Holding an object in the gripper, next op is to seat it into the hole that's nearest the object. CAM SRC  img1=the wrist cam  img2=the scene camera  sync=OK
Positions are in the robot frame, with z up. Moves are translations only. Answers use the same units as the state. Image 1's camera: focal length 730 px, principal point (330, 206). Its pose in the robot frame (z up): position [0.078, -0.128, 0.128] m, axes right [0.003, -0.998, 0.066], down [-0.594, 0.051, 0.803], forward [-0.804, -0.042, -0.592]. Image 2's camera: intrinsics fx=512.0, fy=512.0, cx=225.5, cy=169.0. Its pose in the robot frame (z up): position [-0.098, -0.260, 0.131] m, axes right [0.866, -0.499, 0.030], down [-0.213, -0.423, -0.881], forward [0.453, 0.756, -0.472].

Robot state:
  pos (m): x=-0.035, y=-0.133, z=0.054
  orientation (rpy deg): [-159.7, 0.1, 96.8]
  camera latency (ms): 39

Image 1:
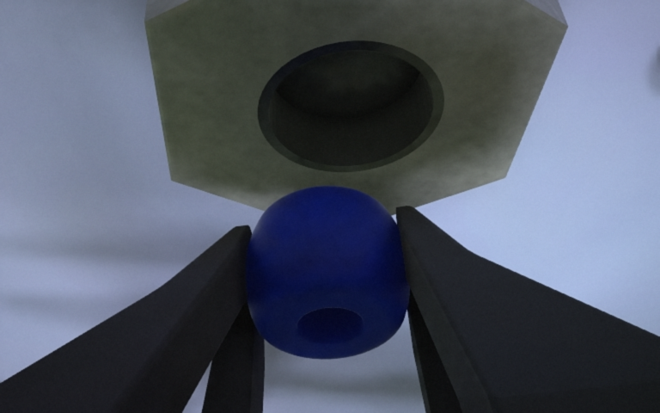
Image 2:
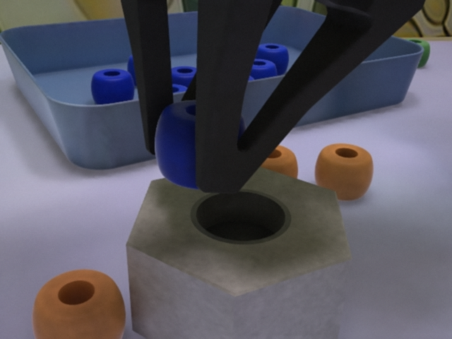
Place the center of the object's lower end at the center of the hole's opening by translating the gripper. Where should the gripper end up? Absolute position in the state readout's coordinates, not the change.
x=-0.022, y=-0.139, z=0.038
